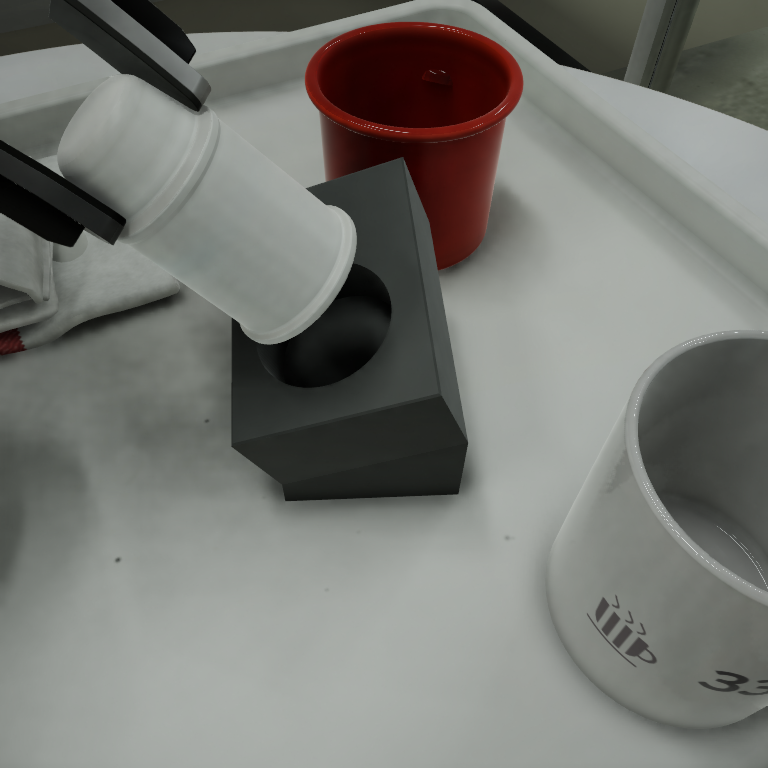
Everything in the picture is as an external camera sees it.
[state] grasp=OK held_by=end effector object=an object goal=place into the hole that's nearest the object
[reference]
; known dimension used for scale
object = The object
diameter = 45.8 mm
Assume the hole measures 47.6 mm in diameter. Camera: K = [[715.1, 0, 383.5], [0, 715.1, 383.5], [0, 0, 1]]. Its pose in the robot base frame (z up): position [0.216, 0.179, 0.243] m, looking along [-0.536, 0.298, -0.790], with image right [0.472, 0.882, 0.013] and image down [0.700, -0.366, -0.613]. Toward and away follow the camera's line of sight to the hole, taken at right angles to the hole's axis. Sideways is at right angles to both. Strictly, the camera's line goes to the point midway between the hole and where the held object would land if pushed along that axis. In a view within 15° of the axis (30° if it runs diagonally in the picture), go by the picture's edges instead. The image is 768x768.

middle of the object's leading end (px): (298, 275)
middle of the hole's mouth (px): (322, 322)
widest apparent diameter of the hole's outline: 145 px
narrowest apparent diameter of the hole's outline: 113 px
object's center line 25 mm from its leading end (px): (233, 227)
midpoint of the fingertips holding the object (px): (156, 169)
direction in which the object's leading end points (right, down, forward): [0.62, 0.43, 0.66]
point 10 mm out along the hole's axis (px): (310, 305)
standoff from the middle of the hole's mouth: 27.0 mm
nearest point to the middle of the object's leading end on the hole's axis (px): (287, 275)
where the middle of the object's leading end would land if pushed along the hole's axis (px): (332, 323)

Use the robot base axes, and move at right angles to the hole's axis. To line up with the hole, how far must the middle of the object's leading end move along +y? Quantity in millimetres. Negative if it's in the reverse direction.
-2.4

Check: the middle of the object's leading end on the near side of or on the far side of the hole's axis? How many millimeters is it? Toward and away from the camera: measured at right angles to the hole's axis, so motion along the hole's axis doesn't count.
2.7 mm to the near side

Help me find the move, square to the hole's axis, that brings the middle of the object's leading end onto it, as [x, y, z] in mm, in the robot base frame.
[-2.6, -2.4, -0.9]

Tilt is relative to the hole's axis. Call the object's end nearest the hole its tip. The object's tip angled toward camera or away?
toward

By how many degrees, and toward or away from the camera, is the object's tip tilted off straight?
14.9 degrees, toward the camera.

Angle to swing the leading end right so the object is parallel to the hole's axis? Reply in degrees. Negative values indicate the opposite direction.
-14.9

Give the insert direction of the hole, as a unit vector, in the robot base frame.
[0.00, 0.36, -0.93]

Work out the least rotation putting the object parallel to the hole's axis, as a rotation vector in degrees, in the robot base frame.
[-16, 13, 5]

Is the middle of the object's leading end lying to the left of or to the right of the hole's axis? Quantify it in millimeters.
2.4 mm right

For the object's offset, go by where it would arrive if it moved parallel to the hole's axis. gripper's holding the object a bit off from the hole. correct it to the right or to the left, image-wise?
to the left
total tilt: 20.9°
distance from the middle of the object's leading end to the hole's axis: 3.7 mm
